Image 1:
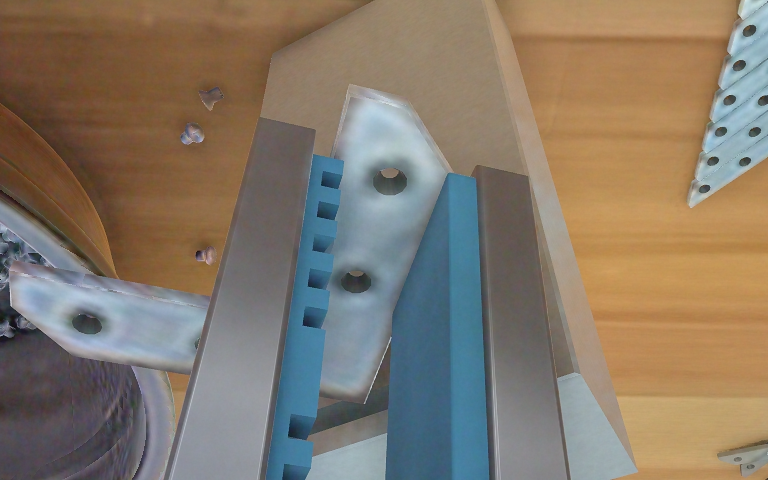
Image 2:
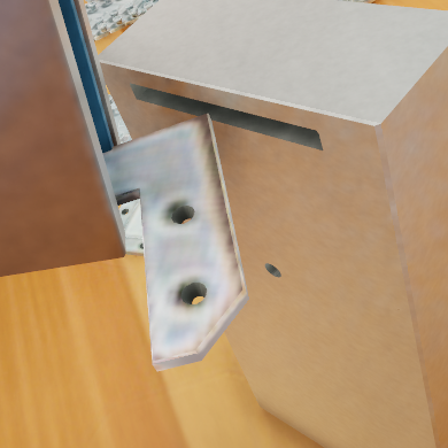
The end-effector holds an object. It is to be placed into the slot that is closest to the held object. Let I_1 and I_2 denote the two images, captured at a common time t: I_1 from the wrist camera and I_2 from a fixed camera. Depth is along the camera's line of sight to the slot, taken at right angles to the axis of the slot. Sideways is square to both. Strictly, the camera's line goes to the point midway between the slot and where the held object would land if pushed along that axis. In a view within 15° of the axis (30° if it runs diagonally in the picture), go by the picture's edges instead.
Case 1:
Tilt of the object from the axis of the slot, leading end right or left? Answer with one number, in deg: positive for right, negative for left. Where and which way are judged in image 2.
-2
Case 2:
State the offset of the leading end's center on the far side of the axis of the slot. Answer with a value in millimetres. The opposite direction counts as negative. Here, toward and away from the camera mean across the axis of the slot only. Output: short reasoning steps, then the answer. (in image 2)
Image 2: leading end at (209, 116), slot at (214, 112)
Image 1: leading end at (365, 399), slot at (367, 403)
Let g be the gap along the axis, d the offset away from image 2's camera, and s the offset to the right in image 2
s ≈ -0.2 mm
In image 2 it looks 1.0 mm out along the axis: 0.86 g + 0.51 d = 1.0
In image 1 it looks 0.1 mm across the axis (right is positive): 0.99 d - 0.16 s = 0.1
Solving: g = 1.1 mm, d = 0.1 mm
So: 0.1
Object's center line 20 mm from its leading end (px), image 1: (280, 309)
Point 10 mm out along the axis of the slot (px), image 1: (329, 363)
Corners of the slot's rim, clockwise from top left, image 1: (245, 433), (504, 344), (508, 368), (242, 457)
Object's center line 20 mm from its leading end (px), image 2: (135, 199)
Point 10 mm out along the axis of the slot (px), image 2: (176, 151)
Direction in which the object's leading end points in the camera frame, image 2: [0.65, -0.69, 0.31]
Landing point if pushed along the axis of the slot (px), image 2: (213, 112)
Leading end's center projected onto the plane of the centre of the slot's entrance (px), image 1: (368, 403)
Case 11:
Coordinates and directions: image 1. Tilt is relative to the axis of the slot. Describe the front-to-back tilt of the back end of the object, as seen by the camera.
Leaning away from the camera
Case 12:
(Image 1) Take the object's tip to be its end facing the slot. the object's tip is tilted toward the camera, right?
yes
